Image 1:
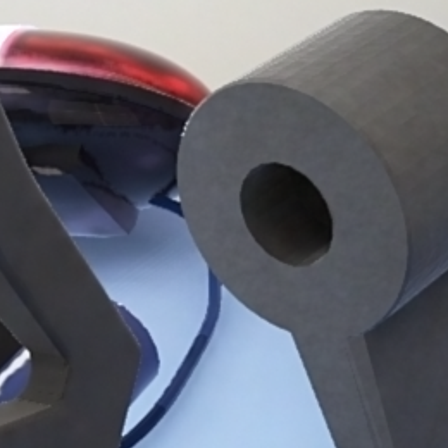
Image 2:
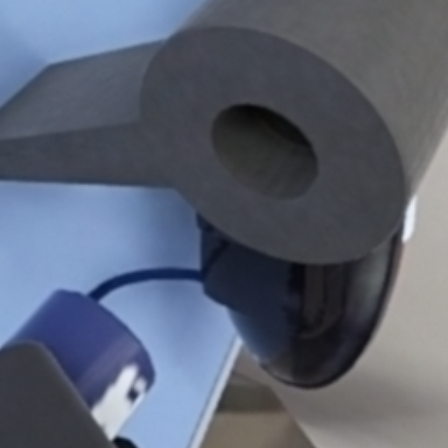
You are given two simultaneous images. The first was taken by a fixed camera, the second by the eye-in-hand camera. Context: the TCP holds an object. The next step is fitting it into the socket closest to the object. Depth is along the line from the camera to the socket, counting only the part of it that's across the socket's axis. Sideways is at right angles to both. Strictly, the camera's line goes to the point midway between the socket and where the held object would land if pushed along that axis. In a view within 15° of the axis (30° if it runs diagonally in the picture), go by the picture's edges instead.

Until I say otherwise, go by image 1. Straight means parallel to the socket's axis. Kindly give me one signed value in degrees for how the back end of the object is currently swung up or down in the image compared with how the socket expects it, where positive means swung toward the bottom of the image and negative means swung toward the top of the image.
+9°

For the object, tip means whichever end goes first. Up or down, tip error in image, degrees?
Up 9°

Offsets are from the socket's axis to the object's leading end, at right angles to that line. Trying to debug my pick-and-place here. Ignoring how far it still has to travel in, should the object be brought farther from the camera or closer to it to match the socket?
Closer
